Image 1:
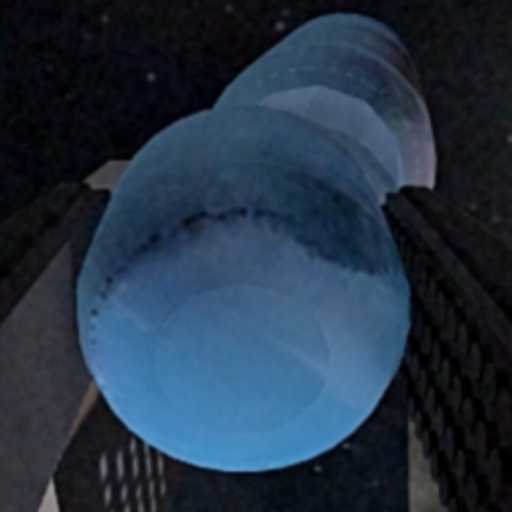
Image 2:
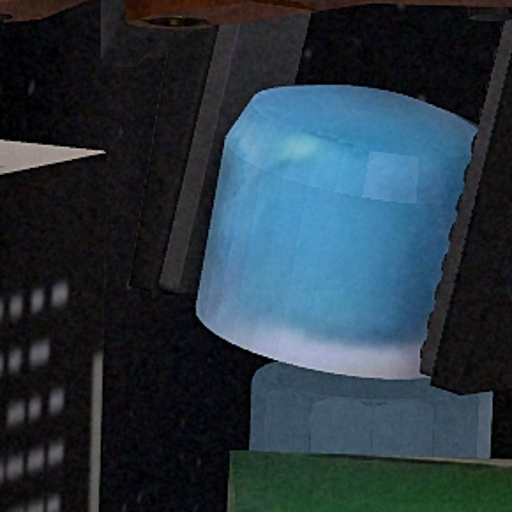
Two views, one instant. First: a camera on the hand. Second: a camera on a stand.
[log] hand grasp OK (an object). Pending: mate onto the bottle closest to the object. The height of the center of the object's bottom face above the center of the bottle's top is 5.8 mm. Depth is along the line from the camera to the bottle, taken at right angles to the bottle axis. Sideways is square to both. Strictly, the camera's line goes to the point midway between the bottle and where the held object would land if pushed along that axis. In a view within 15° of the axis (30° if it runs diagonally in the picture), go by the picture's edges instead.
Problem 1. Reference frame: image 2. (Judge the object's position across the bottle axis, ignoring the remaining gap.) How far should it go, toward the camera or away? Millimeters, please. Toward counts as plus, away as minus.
+2.9 mm

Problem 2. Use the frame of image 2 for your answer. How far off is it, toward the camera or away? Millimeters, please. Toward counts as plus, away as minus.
-2.9 mm

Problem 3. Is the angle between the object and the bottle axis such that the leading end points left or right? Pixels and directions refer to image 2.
Left

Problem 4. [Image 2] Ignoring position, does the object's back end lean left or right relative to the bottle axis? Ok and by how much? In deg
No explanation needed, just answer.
Right, 8°

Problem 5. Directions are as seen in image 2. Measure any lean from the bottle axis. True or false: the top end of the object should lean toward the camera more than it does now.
False

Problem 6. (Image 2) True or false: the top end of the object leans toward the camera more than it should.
True

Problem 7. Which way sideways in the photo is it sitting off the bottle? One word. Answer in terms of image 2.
left

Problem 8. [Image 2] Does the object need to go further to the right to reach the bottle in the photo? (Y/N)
Y

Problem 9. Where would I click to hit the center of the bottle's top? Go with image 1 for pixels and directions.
(294, 229)

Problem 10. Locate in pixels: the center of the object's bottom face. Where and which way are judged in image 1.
(244, 239)

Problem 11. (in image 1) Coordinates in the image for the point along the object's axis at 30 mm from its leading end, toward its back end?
(242, 351)

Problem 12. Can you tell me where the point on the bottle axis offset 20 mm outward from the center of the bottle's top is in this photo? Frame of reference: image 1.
(274, 284)

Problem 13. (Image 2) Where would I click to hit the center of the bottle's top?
(373, 377)

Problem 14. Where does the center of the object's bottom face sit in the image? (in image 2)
(334, 330)

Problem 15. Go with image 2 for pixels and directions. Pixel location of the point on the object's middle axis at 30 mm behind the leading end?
(371, 121)

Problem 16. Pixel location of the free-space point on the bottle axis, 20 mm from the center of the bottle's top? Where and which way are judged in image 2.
(378, 233)

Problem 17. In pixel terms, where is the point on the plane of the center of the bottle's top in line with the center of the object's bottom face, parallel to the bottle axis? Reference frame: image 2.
(332, 371)

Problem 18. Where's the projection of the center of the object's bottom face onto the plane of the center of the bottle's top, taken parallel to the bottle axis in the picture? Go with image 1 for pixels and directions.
(251, 226)

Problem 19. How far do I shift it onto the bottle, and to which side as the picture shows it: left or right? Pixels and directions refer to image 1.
5.9 mm to the right

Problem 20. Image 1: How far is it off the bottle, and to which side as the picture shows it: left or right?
5.9 mm to the left
